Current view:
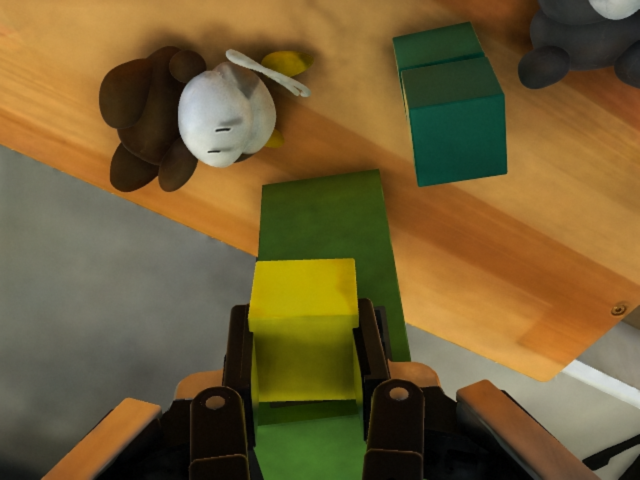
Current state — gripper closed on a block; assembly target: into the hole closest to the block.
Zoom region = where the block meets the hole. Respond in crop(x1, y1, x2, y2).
crop(150, 220, 410, 480)
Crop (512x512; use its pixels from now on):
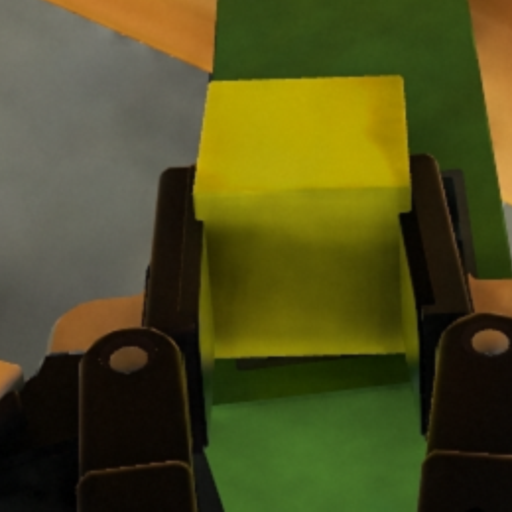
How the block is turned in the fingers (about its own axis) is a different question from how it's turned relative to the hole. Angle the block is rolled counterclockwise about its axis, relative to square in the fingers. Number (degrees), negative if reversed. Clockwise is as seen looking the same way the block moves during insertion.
-1
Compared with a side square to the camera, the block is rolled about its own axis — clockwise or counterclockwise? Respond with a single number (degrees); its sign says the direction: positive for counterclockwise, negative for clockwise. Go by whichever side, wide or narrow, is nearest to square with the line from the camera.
-3
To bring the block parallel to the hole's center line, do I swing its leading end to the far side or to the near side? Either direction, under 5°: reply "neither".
far side
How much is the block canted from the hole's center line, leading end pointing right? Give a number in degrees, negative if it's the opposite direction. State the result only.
-7
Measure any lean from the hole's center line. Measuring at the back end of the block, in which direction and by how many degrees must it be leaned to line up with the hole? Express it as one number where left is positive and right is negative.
+7°
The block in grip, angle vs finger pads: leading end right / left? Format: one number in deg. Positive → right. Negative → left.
0
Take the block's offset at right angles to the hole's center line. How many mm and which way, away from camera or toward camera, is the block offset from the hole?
9 mm toward the camera.
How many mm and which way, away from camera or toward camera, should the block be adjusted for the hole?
9 mm away from the camera.
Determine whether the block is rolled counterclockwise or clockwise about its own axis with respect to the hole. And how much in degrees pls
clockwise, 1°
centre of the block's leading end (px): [312, 292]
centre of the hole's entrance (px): [355, 263]
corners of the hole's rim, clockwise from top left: [250, 201], [453, 176], [474, 334], [246, 361]
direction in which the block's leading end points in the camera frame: [0.04, 0.87, 0.50]
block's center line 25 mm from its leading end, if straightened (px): [284, 172]
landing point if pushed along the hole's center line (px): [317, 314]
